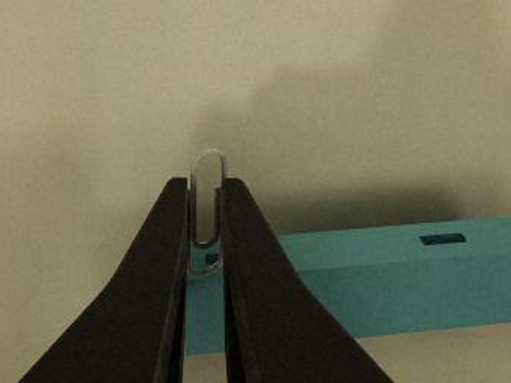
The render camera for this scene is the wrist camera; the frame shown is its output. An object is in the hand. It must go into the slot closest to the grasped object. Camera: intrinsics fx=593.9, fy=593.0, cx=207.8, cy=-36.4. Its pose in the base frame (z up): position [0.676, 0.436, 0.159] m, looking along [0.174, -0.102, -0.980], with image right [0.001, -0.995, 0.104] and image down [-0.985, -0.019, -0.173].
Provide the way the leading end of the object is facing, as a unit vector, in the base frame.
[-0.86, -0.05, -0.51]
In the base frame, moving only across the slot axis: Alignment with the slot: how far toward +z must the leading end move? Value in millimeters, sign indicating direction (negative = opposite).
-4.9
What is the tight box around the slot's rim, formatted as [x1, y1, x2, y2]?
[204, 250, 253, 264]
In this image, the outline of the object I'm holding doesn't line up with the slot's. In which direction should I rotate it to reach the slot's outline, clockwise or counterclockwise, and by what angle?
Clockwise, 11.7°.
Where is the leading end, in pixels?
(205, 275)
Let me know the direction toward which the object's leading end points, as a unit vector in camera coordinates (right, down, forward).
[-0.01, 0.93, 0.35]
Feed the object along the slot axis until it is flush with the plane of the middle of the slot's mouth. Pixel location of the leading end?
(205, 280)
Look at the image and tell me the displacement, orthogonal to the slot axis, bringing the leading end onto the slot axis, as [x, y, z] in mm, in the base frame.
[2.6, -5.3, -4.9]
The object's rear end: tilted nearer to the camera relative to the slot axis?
Yes
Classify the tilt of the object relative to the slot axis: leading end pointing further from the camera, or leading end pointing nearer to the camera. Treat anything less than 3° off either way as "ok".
Further
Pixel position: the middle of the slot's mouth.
(229, 257)
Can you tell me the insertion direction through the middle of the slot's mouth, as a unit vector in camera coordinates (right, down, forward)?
[0.00, 0.96, 0.27]
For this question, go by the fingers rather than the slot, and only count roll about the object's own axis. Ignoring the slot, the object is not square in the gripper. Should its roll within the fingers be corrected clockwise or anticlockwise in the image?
Clockwise
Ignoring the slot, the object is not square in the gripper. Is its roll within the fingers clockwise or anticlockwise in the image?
Anticlockwise
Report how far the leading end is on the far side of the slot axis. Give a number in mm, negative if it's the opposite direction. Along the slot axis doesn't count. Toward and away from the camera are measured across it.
-6.1
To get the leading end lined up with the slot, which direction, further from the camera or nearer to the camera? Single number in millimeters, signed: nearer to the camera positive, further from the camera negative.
-6.1
